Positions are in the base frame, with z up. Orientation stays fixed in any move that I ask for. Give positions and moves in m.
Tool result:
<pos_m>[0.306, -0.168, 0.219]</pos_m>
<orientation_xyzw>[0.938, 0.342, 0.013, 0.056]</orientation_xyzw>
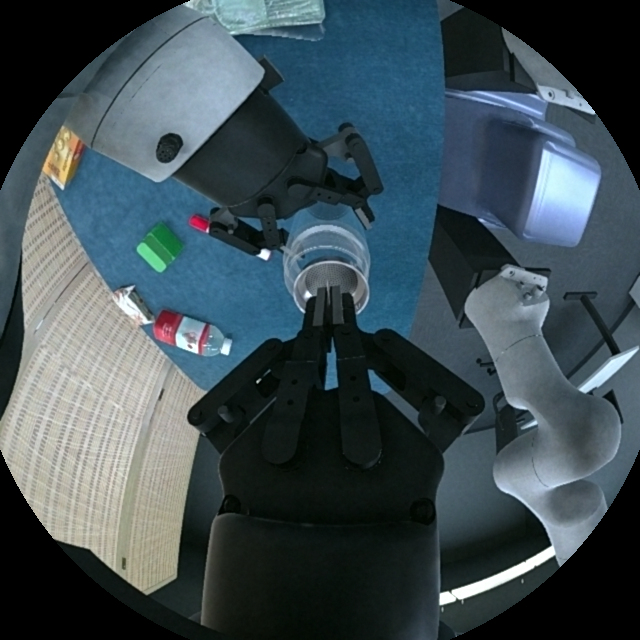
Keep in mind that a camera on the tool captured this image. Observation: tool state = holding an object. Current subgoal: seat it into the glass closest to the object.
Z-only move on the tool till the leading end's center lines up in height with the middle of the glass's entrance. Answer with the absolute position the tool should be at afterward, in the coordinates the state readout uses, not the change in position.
[0.306, -0.168, 0.215]
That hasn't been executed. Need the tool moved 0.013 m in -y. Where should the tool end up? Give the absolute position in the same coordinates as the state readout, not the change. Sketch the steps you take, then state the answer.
Now at [0.306, -0.168, 0.219]
Move by [0.000, -0.013, 0.000]
x: 0.306 + 0.000 = 0.306
y: -0.168 - 0.013 = -0.181
z: 0.219 + 0.000 = 0.219
Answer: [0.306, -0.181, 0.219]
